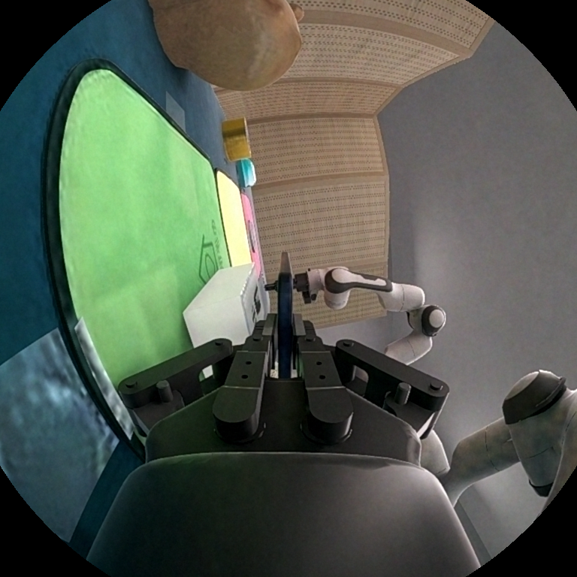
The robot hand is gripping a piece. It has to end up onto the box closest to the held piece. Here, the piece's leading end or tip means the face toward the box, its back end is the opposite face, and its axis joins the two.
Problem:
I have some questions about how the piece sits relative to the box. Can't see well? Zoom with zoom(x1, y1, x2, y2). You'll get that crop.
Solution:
zoom(150, 240, 340, 430)
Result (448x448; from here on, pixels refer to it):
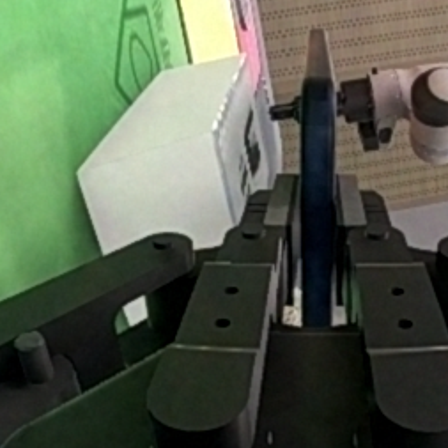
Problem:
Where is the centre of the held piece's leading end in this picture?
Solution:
(306, 147)
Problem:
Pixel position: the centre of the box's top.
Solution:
(250, 156)
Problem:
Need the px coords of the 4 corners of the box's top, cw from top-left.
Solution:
(246, 51), (269, 171), (259, 318), (213, 127)
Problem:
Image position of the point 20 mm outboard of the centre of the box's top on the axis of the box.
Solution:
(299, 148)
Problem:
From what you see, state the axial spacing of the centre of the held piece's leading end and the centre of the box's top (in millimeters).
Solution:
22.5 mm
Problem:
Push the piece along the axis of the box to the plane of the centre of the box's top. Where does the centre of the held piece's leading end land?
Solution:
(251, 155)
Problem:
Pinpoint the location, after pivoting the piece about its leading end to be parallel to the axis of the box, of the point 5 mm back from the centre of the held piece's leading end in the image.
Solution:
(318, 145)
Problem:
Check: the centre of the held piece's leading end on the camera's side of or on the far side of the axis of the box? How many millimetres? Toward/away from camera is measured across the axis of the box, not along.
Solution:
Can't tell exactly from this view: probably between 1.0 mm to the far side and 25.0 mm to the far side. I'd look again from closer, or from another side.
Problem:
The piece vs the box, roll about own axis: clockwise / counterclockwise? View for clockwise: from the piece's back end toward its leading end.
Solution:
clockwise
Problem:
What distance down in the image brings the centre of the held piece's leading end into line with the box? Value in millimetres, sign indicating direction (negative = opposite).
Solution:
0.1
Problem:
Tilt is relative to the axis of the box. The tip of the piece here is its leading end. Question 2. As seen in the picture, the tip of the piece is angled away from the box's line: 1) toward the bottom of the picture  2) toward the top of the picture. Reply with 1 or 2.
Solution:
2
